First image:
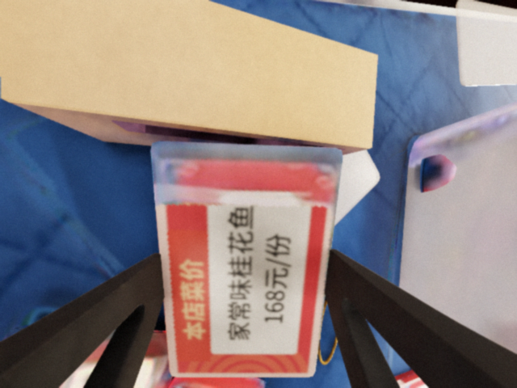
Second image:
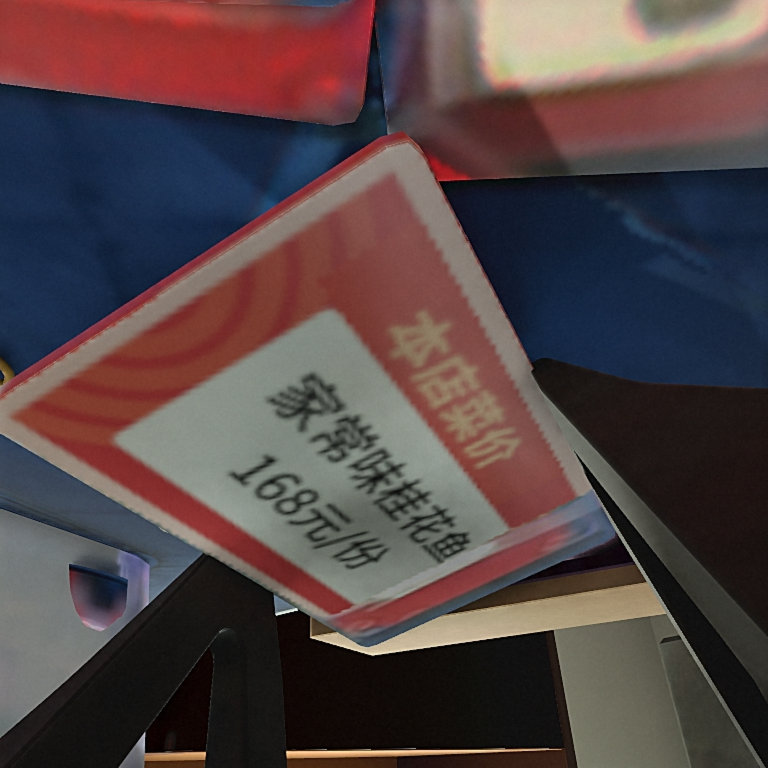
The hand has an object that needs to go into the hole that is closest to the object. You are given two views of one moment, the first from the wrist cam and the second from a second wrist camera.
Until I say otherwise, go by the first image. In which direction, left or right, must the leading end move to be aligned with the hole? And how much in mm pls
left, 0.5 mm
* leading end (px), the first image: [248, 144]
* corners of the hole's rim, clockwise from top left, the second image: [352, 575], [630, 520], [642, 560], [353, 610]
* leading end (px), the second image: [484, 589]
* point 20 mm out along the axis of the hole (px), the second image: [450, 543]
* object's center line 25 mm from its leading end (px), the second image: [435, 540]
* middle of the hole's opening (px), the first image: [247, 141]

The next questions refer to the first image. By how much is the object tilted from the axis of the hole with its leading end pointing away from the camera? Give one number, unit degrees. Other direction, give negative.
-9
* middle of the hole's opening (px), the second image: [482, 568]
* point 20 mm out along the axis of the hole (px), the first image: [245, 198]

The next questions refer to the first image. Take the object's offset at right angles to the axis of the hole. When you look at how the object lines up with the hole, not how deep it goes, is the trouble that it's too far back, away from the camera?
No

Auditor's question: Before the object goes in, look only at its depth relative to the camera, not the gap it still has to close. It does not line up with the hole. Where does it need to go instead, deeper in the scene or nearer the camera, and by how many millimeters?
Deeper in the scene, 5.1 mm
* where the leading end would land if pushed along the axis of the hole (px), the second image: [488, 591]
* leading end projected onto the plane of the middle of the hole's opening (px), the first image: [249, 136]

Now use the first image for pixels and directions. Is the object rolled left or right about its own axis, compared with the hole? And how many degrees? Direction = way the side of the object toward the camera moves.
left, 14°

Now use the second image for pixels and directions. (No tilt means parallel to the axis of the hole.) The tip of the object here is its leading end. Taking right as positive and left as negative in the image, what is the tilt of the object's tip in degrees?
3°

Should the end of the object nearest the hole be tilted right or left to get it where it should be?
left
